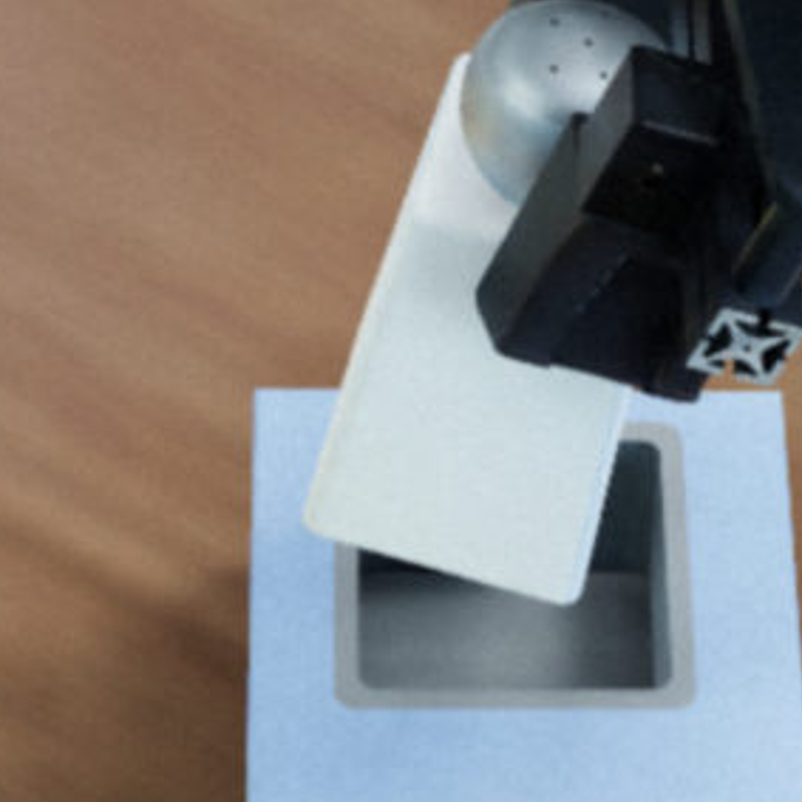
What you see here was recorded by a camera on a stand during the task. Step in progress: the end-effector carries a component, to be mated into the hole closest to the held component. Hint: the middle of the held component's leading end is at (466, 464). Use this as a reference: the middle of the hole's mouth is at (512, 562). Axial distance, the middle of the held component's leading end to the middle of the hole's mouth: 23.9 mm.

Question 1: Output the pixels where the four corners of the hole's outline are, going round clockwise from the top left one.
(358, 439), (659, 440), (672, 689), (357, 689)

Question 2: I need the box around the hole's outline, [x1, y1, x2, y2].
[357, 439, 672, 689]

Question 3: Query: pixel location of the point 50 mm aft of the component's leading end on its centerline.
(548, 189)

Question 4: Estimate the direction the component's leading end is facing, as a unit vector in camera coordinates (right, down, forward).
[-0.20, 0.64, 0.74]

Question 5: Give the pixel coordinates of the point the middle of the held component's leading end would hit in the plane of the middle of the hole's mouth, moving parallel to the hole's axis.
(462, 586)

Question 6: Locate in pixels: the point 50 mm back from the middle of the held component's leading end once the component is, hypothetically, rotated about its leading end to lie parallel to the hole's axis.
(474, 184)

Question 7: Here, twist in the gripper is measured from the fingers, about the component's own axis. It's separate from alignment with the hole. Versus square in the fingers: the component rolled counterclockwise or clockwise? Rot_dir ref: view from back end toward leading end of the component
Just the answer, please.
clockwise

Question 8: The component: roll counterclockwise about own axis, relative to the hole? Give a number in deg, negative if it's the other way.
-13

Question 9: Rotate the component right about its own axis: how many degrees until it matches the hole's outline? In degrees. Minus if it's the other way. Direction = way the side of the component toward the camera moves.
+13

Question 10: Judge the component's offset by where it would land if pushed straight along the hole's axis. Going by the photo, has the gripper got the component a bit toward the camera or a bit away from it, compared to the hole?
A bit toward the camera, 4 mm.

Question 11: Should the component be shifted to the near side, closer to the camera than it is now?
No

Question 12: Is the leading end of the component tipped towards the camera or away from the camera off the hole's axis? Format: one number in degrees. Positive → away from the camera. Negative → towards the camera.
0

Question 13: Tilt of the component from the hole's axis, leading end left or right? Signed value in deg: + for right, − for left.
-10

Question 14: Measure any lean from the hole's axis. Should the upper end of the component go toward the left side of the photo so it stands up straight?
Yes

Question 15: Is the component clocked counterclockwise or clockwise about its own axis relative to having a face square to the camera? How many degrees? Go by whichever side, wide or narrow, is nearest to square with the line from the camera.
counterclockwise, 1°
